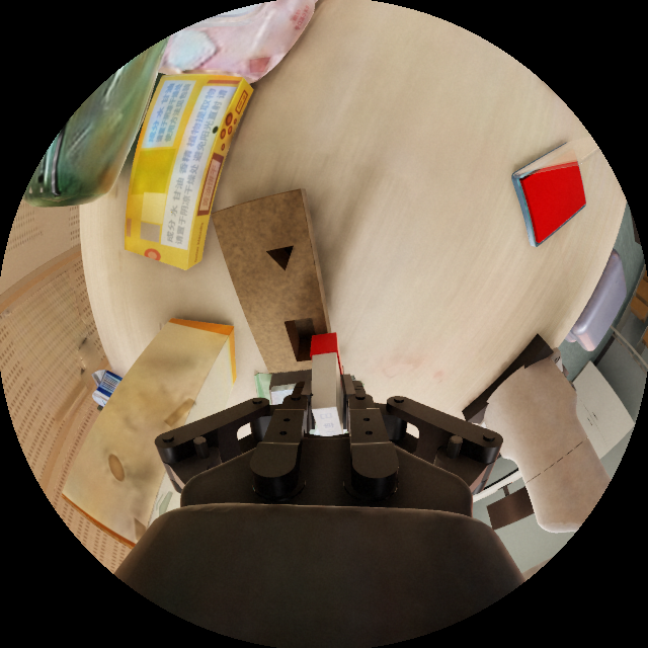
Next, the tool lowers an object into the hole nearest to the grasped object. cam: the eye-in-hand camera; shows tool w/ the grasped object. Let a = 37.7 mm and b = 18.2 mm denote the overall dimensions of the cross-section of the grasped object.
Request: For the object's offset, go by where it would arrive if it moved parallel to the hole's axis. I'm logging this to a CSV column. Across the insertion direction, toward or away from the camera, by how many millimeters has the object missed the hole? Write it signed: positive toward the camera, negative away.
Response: -8.5
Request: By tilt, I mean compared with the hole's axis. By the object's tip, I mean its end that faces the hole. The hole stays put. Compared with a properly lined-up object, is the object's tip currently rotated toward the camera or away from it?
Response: The tip is rotated 4° away from the camera.
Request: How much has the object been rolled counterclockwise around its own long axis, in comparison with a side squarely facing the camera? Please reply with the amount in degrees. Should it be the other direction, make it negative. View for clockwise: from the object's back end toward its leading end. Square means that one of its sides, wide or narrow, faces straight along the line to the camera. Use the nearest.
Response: 9
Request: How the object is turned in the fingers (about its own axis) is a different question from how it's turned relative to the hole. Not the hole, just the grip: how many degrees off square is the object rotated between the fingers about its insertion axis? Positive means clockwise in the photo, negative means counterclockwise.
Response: -8°
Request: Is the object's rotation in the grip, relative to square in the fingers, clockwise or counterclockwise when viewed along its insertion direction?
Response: Counterclockwise
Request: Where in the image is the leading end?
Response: (328, 354)
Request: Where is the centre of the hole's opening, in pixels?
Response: (303, 341)
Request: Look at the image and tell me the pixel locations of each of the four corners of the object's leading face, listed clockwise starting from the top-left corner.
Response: (311, 335), (336, 331), (343, 370), (321, 373)
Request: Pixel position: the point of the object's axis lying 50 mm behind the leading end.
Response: (328, 405)
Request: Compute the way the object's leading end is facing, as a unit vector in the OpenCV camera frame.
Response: [0.01, -0.50, 0.86]
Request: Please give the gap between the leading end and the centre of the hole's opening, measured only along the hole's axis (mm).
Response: 3.7 mm
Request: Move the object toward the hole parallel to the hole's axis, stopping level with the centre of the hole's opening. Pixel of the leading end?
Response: (328, 351)
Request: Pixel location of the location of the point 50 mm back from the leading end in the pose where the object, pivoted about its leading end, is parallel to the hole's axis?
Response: (329, 409)
